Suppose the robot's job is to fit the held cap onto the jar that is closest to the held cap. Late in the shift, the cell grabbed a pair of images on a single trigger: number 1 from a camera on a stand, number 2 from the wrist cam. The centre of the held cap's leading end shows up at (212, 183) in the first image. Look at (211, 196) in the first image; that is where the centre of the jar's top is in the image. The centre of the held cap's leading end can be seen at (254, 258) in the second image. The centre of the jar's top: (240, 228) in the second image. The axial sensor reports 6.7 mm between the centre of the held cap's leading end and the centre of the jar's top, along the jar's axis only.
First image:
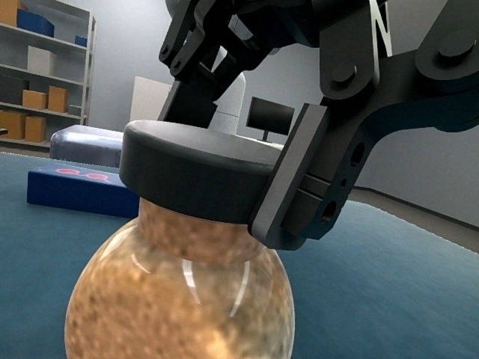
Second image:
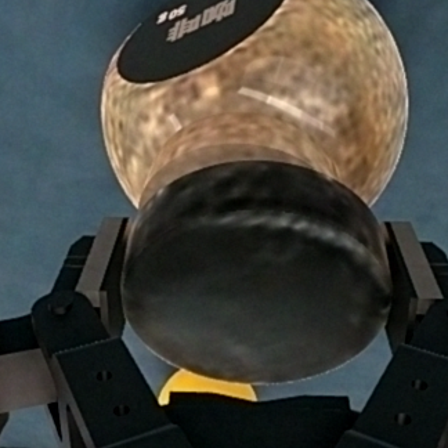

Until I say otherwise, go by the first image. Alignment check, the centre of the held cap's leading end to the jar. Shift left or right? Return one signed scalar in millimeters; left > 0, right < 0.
-0.6
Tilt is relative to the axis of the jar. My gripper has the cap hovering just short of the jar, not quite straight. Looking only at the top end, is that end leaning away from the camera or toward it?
Toward the camera.
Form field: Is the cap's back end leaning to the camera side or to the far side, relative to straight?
The back end leans 3° to the camera side.
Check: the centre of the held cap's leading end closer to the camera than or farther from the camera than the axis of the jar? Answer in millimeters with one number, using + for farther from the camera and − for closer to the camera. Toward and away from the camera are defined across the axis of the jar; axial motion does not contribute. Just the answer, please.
-5.6
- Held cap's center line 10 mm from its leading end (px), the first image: (218, 158)
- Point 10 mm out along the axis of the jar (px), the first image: (216, 172)
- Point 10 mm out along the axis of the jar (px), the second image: (238, 255)
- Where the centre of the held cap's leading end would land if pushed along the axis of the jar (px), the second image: (255, 240)
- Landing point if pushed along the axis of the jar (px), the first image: (209, 200)
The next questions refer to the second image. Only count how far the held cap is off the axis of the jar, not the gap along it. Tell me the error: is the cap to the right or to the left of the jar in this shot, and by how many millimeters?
To the right, 4.1 millimeters
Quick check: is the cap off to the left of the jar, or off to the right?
It's off to the right.
